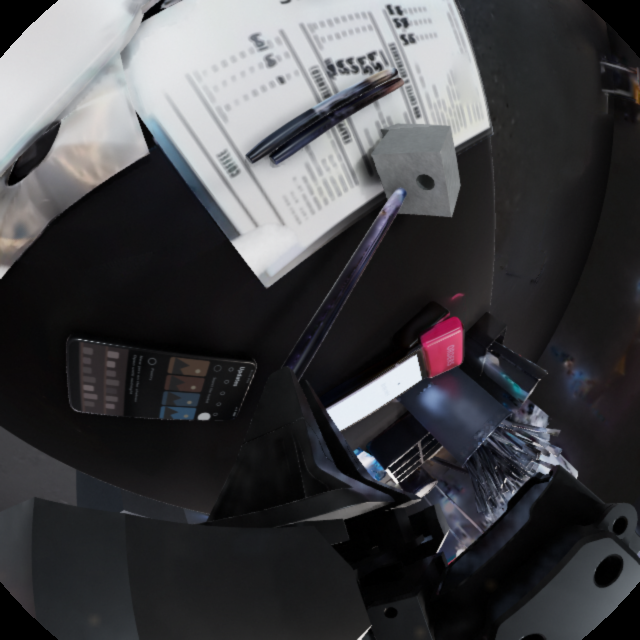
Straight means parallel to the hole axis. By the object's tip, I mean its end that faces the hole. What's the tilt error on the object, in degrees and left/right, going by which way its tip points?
3° right

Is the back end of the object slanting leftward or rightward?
It slants leftward.

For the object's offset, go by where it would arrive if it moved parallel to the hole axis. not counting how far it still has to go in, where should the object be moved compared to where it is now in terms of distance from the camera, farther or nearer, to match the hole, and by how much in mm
nearer, 11.5 mm

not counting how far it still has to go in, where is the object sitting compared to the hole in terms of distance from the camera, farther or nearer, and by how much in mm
farther, 11.5 mm

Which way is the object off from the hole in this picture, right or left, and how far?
Left, 11.6 mm

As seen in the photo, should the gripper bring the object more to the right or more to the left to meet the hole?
It should bring it more to the right.

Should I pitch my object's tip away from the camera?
Yes.

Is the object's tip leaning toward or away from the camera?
It's leaning toward the camera.

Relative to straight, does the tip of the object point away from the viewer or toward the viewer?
toward
